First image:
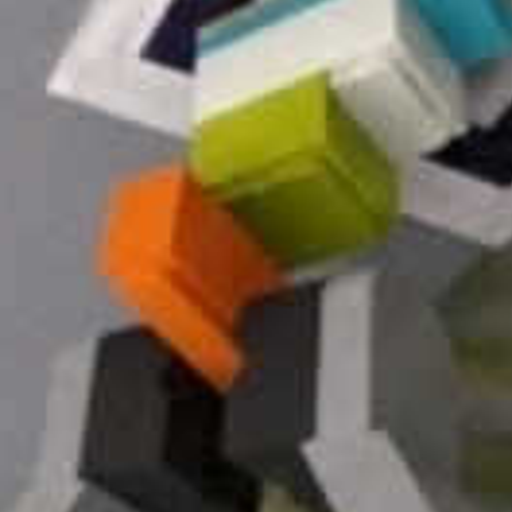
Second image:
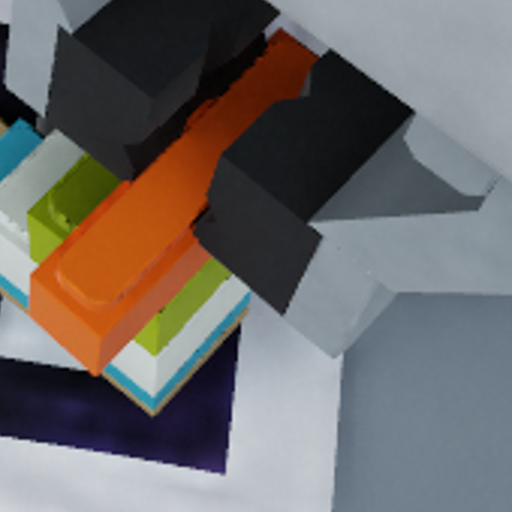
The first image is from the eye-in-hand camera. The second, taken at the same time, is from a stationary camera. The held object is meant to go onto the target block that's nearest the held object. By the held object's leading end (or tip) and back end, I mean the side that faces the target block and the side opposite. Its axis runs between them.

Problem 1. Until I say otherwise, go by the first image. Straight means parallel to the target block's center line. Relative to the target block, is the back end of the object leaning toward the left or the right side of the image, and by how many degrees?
Toward the left side, 5 degrees
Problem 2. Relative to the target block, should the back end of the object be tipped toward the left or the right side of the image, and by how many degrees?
Toward the right side, 5 degrees
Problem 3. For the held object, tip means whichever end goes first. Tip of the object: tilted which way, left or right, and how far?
5° to the right
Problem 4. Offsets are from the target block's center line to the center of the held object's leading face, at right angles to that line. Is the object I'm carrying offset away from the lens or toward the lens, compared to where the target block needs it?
It's offset away from the lens.
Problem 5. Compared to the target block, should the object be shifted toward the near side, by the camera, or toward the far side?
Toward the near side, 1.5 mm.
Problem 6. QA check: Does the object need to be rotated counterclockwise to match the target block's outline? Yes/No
Yes
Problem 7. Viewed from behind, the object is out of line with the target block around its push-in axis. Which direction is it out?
Clockwise
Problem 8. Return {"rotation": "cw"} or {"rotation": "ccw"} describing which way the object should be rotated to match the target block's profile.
{"rotation": "ccw"}
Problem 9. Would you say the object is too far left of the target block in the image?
Yes
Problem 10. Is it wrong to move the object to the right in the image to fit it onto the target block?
No
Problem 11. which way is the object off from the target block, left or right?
left
